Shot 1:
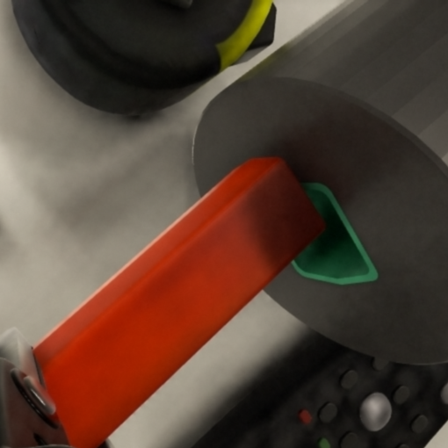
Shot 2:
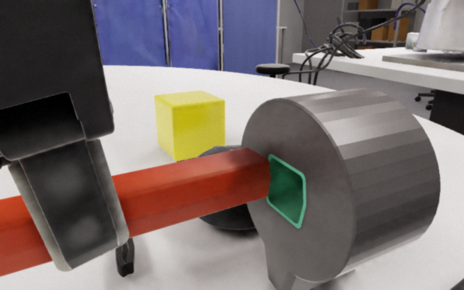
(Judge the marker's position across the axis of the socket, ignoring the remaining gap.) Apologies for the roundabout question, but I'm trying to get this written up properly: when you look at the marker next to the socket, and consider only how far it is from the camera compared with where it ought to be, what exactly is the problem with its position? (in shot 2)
It's too far from the camera
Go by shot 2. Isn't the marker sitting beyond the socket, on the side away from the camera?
Yes
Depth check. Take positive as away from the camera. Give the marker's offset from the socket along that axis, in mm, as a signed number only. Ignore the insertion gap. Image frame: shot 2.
+9
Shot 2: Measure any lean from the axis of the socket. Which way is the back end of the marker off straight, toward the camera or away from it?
Toward the camera, by 2°.
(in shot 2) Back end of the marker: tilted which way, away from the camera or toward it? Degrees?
Toward the camera, 2°
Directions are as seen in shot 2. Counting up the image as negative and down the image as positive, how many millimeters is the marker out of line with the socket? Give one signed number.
-10 mm
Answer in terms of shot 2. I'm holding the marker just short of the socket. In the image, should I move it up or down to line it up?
down
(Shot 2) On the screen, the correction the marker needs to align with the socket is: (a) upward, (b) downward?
(b) downward
